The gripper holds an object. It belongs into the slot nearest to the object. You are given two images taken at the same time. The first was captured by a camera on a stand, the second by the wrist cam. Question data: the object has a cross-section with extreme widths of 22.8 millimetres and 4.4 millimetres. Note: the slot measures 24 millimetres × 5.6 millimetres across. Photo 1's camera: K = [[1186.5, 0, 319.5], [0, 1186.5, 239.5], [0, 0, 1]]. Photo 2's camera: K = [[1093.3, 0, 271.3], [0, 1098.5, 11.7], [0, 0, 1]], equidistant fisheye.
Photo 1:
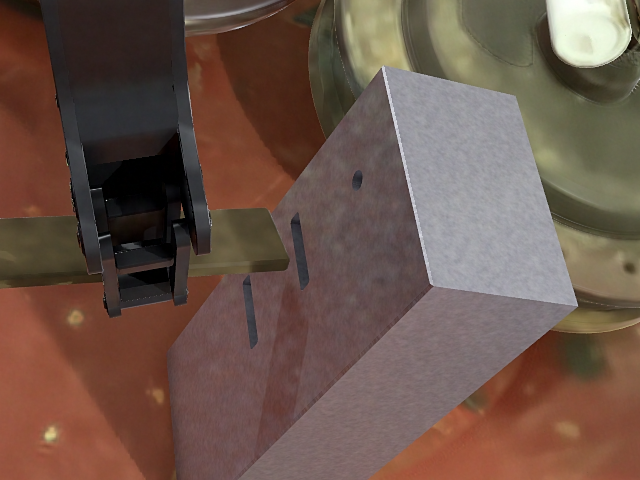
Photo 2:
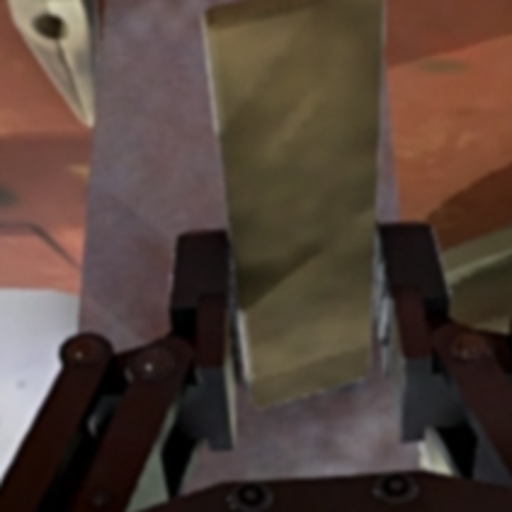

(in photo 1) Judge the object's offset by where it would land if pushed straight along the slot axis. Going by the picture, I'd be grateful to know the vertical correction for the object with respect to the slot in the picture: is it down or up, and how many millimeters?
Down, 2.6 mm

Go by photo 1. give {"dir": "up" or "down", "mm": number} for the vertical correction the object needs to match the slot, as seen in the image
{"dir": "down", "mm": 2.6}

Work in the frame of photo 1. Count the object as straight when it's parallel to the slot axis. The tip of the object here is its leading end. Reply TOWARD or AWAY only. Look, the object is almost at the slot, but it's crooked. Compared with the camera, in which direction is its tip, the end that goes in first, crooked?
TOWARD

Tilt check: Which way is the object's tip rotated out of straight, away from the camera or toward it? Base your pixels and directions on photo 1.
The tip is rotated 4° toward the camera.

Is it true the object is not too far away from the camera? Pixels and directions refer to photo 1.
Yes

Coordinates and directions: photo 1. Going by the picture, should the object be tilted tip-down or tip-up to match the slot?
tip-down

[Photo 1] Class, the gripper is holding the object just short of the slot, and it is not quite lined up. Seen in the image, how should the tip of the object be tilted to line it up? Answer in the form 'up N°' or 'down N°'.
down 11°

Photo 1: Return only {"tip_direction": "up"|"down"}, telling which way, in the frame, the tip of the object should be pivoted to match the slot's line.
{"tip_direction": "down"}

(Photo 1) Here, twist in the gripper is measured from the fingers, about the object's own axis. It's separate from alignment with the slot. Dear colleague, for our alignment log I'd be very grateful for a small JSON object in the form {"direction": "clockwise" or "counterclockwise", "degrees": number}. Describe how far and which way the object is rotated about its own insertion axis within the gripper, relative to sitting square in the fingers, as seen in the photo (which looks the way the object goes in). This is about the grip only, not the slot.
{"direction": "counterclockwise", "degrees": 15}

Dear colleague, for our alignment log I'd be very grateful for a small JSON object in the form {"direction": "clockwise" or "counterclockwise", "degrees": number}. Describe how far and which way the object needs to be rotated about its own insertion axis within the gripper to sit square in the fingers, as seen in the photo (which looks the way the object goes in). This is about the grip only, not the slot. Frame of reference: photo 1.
{"direction": "clockwise", "degrees": 15}

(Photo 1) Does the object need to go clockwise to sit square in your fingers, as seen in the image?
Yes

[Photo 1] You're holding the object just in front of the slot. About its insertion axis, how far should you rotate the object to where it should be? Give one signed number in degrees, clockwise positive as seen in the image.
+15°

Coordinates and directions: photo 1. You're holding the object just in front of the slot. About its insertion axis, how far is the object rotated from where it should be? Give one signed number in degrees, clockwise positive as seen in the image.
-15°

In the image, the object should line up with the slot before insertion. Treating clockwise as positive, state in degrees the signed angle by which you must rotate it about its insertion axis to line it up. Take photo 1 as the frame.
+15°
